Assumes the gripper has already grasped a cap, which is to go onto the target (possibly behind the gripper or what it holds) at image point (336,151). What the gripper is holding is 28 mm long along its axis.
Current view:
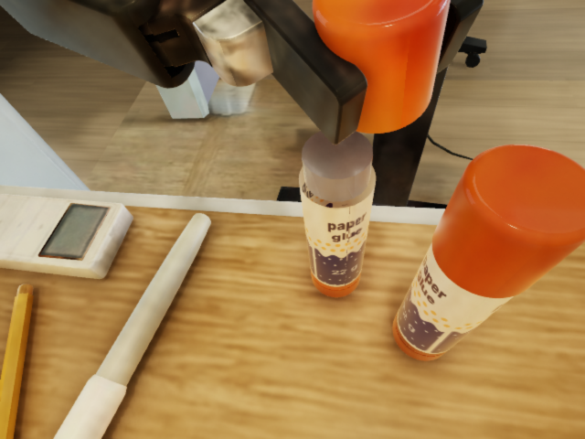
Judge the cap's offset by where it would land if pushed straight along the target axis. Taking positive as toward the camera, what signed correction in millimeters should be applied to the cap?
+4 mm
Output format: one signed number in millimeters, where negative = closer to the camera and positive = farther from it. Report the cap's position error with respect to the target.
4
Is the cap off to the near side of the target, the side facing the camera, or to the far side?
far
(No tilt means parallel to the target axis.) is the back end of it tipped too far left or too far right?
left
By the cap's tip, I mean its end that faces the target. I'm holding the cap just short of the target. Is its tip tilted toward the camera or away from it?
Away from the camera.
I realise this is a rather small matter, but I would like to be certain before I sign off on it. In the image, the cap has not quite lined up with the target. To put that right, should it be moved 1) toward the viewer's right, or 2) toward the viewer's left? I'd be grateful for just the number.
2
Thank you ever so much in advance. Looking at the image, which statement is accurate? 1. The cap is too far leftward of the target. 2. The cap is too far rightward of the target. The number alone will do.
2
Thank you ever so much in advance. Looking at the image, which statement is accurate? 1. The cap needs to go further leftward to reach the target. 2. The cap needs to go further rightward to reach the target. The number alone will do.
1
